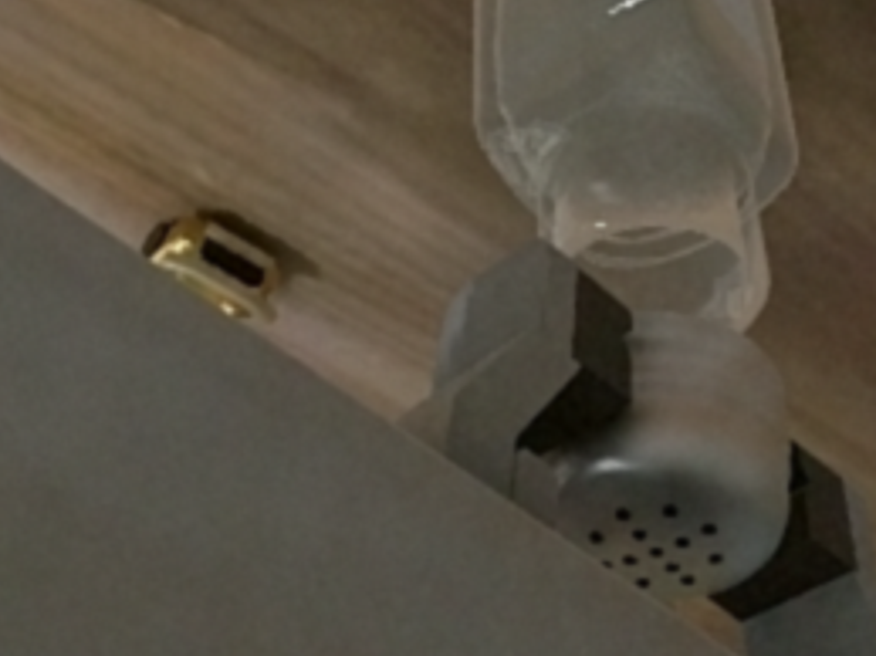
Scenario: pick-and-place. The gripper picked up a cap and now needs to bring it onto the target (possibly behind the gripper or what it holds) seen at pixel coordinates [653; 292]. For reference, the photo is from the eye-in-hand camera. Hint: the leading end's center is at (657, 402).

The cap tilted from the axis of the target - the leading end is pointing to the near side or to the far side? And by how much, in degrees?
far side, 6°
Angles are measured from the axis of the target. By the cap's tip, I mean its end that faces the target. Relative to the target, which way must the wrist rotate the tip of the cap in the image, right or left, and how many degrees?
Left, 4 degrees
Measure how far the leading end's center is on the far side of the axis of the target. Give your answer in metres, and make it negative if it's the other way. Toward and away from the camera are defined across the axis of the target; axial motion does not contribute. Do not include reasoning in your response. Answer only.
0.0110
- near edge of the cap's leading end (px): (650, 311)
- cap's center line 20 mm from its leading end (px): (656, 534)
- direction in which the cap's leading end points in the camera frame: [0.07, -0.60, 0.80]
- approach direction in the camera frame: [-0.02, -0.67, 0.75]
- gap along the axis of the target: 0.0091 m
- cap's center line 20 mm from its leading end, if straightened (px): (670, 543)
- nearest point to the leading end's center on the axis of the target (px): (658, 348)
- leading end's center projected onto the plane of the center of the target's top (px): (652, 346)
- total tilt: 7°
